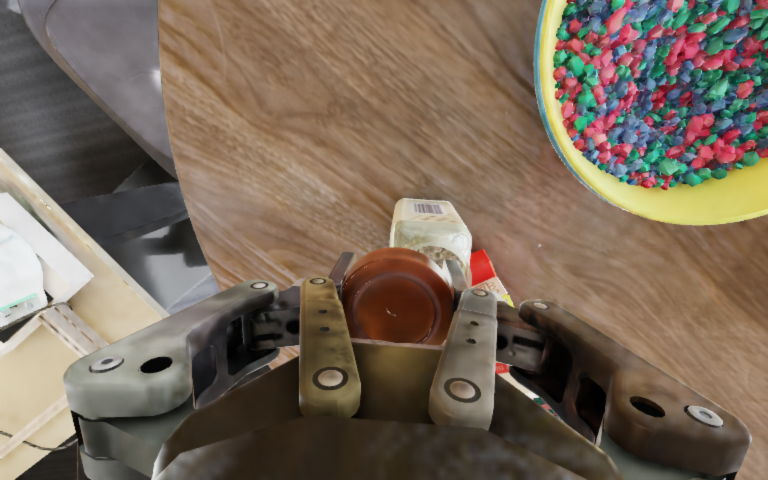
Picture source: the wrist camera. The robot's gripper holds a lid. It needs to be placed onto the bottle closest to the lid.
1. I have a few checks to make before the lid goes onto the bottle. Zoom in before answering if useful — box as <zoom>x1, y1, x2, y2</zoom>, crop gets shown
<zoom>280, 210, 540, 470</zoom>
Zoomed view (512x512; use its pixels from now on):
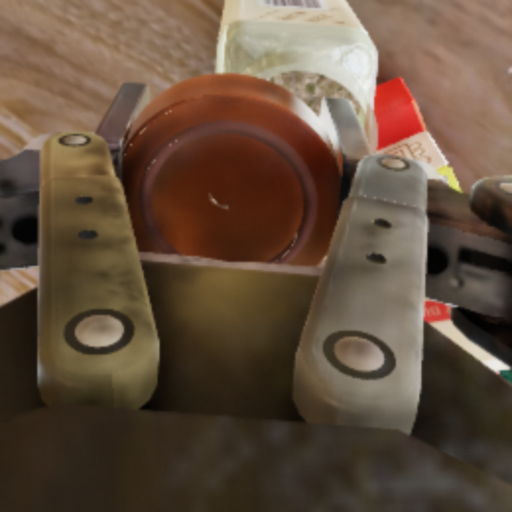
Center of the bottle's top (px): (297, 139)
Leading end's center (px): (228, 175)
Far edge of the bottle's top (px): (299, 211)
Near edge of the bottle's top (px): (294, 62)
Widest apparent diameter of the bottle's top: 161 px
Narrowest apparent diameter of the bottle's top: 147 px
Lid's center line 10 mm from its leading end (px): (227, 198)
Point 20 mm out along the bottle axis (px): (303, 176)
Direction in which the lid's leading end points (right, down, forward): [0.05, -0.29, 0.95]
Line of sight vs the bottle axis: 23°
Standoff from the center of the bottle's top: 24.3 mm
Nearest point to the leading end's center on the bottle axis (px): (304, 186)
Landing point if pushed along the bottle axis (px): (231, 130)
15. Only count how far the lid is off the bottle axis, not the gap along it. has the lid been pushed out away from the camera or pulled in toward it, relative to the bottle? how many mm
pulled in toward the camera, 3.0 mm
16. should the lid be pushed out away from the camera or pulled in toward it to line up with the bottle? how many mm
pushed out away from the camera, 3.0 mm
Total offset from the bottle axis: 15.9 mm
